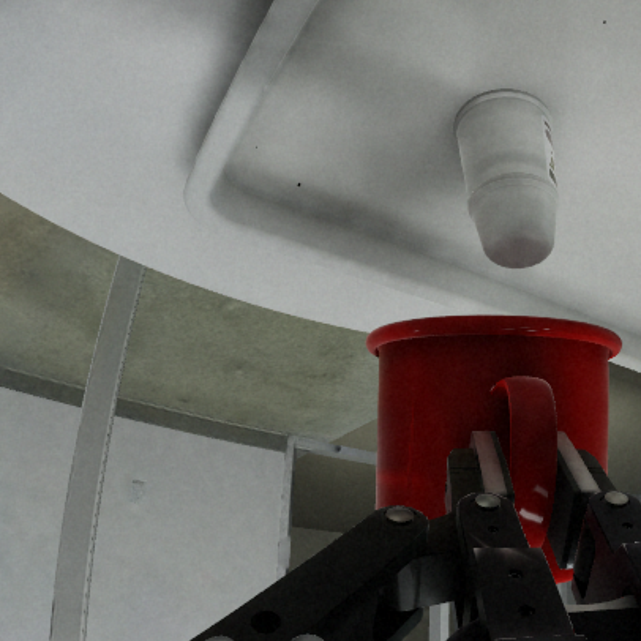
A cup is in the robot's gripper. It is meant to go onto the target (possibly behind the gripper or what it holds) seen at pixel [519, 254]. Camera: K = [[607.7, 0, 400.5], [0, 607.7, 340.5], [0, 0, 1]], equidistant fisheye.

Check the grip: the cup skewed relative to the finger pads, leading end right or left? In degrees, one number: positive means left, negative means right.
0

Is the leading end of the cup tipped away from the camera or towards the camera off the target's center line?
Towards

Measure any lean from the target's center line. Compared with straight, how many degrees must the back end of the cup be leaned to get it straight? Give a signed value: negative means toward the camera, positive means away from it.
-16°

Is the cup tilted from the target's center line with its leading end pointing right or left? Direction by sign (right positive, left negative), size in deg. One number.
4

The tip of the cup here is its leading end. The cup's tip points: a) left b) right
b

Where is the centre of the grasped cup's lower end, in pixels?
(493, 339)

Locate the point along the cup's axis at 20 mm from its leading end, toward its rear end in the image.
(493, 394)

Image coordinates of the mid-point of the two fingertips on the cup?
(514, 464)

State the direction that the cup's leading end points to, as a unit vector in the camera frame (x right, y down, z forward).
[0.03, -0.98, 0.17]

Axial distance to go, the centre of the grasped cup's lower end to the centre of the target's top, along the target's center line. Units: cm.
3.52 cm

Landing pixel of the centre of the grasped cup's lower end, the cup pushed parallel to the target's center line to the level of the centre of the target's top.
(488, 258)

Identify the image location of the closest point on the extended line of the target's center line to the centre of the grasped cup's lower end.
(527, 335)

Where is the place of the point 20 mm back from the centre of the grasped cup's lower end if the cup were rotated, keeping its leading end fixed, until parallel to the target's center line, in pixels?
(496, 391)
